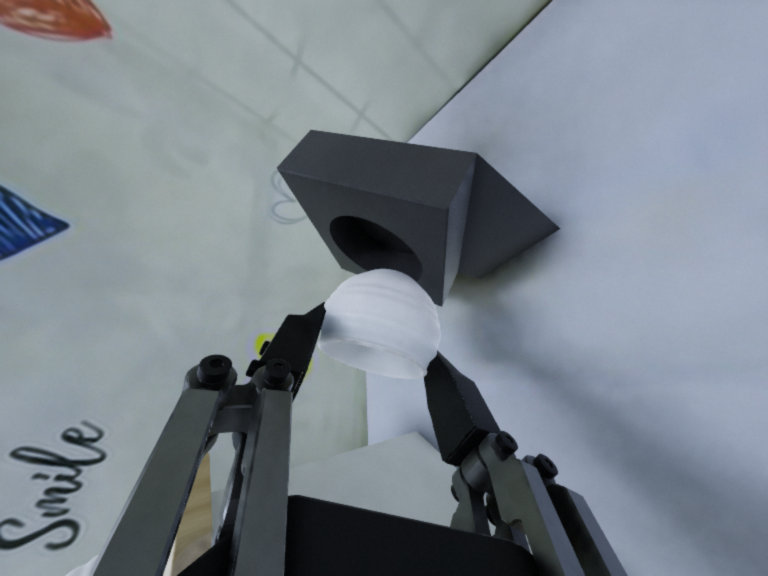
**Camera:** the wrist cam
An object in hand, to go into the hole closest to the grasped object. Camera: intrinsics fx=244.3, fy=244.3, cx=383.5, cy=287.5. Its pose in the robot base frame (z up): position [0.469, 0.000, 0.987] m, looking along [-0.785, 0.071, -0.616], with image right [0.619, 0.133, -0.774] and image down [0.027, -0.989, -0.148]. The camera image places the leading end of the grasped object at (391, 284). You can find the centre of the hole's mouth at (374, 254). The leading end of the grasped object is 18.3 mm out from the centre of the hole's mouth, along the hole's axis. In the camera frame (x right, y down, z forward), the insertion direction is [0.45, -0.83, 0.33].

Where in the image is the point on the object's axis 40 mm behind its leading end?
(373, 352)
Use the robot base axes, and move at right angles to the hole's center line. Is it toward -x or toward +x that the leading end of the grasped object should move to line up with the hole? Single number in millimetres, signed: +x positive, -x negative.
-22.3
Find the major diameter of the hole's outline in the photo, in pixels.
106 px
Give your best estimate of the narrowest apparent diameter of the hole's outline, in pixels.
45 px
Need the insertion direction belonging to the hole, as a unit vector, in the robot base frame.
[0.00, 0.90, -0.43]
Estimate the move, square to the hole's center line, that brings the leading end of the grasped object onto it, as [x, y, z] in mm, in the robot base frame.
[-22.3, 3.3, 6.9]
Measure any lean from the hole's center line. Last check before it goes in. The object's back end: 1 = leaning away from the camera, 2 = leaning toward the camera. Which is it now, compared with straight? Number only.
2
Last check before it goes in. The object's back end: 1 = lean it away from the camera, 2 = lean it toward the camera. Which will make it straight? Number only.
1
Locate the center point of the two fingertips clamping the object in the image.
(376, 325)
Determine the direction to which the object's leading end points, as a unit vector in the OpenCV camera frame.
[0.24, -0.84, 0.49]
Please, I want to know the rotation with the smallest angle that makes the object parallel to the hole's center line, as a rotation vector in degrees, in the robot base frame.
[-3, -6, -14]
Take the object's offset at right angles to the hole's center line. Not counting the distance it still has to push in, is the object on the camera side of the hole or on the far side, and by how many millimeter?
On the camera side, 15.1 mm.
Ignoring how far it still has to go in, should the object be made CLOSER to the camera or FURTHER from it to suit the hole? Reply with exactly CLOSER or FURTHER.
FURTHER
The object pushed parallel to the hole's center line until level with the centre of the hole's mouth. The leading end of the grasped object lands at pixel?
(405, 259)
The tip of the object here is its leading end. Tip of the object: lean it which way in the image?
Right
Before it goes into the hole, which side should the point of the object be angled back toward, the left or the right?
It should be angled back toward the right.
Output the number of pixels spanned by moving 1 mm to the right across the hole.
1.5
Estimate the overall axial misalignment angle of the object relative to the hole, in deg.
15 degrees
